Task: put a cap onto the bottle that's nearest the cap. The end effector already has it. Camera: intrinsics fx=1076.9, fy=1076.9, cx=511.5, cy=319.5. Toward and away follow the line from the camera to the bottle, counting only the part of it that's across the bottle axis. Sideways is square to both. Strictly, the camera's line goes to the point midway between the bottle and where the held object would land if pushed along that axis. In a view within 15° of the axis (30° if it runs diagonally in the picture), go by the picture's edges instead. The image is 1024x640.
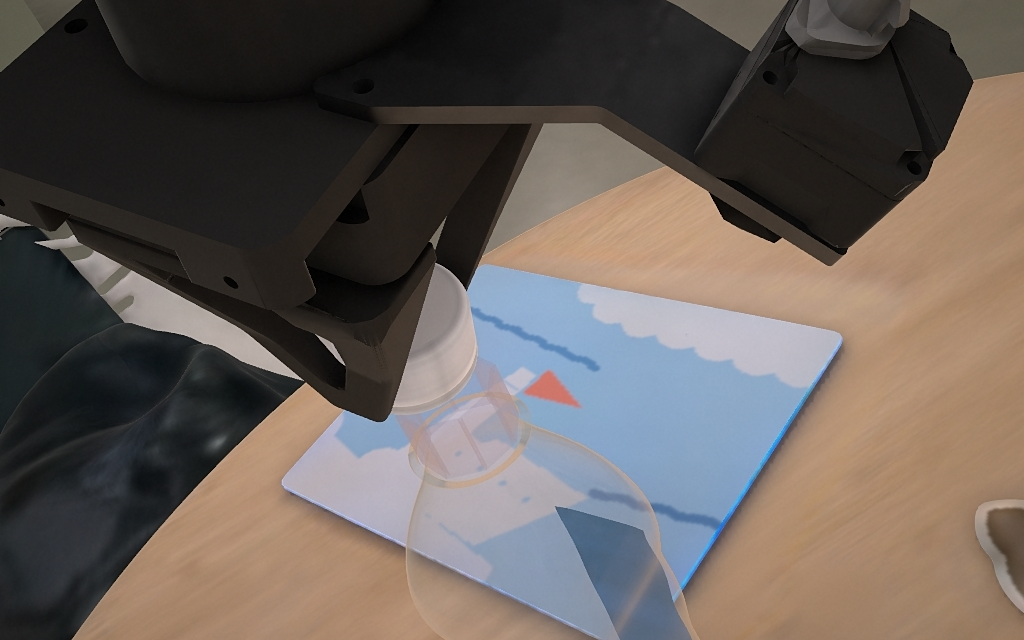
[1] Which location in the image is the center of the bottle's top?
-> [445, 390]
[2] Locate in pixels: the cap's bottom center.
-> [412, 363]
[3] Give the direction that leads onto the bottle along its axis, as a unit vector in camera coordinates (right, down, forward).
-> [0.34, 0.75, 0.56]
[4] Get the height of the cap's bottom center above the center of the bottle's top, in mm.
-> 9 mm
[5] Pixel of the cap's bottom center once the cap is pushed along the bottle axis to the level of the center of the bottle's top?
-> [426, 390]
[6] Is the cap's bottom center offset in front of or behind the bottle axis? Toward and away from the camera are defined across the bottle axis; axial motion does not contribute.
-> Behind
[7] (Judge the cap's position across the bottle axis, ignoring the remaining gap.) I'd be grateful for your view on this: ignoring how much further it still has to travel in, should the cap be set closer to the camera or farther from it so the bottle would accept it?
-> closer
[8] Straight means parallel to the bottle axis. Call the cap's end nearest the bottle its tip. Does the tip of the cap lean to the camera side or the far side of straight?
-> It leans to the far side, by 19.1°.
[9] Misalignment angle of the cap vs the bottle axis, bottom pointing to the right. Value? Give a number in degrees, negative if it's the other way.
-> -7.9
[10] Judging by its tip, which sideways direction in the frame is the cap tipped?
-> Left
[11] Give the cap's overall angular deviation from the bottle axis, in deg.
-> 20.6°
